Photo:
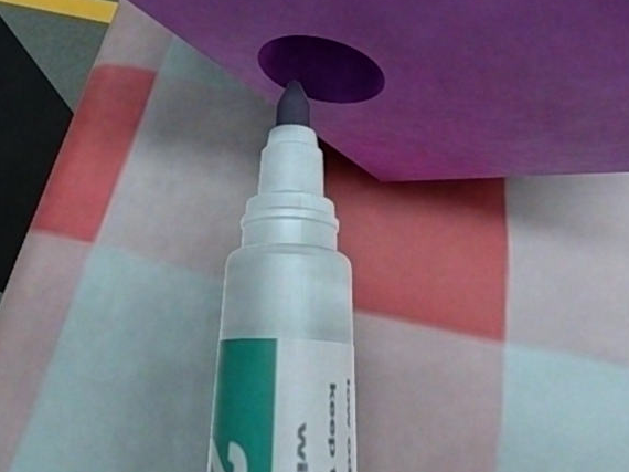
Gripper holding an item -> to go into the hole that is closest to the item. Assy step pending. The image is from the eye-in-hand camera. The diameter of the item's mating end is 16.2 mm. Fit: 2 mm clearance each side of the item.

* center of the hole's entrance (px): x=320, y=72
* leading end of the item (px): x=294, y=81
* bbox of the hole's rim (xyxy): [257, 35, 384, 103]
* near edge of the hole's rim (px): x=329, y=39
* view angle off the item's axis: 62°
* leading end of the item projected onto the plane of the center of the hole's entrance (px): x=298, y=66

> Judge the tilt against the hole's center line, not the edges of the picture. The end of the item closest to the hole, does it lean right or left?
It leans left.

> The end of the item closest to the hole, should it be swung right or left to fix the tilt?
It should be swung right.

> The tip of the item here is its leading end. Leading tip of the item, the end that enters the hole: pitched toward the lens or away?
Away
